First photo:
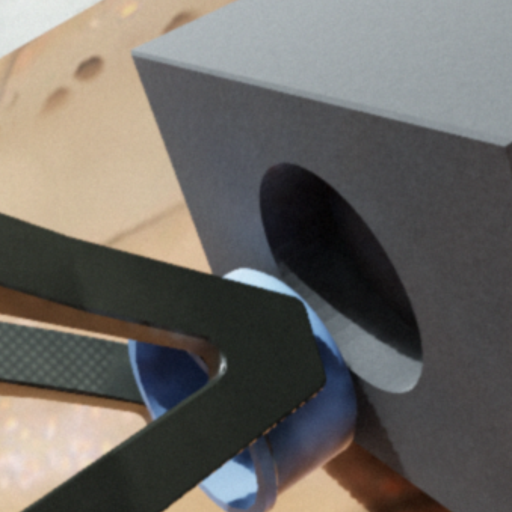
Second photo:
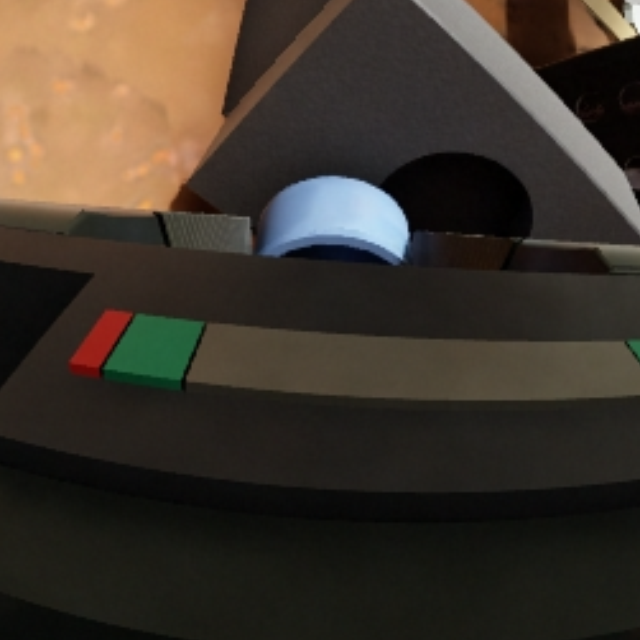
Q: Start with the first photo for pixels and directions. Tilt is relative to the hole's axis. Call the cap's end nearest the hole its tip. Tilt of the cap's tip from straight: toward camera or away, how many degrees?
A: Away, 7°

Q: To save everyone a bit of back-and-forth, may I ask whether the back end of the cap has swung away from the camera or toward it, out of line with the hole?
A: Toward

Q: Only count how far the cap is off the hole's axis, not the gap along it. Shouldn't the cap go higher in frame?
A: Yes

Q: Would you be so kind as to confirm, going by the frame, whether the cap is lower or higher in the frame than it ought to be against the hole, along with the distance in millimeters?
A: Lower, 6.4 mm

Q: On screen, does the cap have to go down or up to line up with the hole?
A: Up

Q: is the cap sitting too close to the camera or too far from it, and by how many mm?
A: too far from the camera, 24.3 mm

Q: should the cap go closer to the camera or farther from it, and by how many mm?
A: closer to the camera, 24.3 mm

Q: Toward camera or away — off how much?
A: 24.3 mm away from the camera.
